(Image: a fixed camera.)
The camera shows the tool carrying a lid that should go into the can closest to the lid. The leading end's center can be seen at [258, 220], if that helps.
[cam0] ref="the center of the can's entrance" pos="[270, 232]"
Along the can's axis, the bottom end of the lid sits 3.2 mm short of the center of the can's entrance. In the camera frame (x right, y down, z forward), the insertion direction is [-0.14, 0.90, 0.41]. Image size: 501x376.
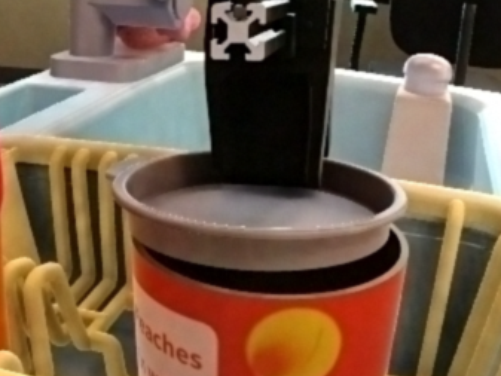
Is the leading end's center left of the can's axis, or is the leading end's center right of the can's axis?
left

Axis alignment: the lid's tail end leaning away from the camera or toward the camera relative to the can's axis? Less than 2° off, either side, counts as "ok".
away

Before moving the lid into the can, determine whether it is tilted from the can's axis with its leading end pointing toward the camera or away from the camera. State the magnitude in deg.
toward, 4°

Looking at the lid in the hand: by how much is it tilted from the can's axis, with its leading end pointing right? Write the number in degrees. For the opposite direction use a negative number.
+1
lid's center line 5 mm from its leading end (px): [259, 198]
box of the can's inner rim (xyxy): [139, 187, 402, 295]
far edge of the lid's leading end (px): [262, 184]
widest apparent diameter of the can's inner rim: 263 px
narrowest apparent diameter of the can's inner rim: 106 px
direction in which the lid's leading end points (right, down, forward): [-0.12, 0.93, 0.36]
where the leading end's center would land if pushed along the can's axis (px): [257, 233]
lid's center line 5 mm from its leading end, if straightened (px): [259, 199]
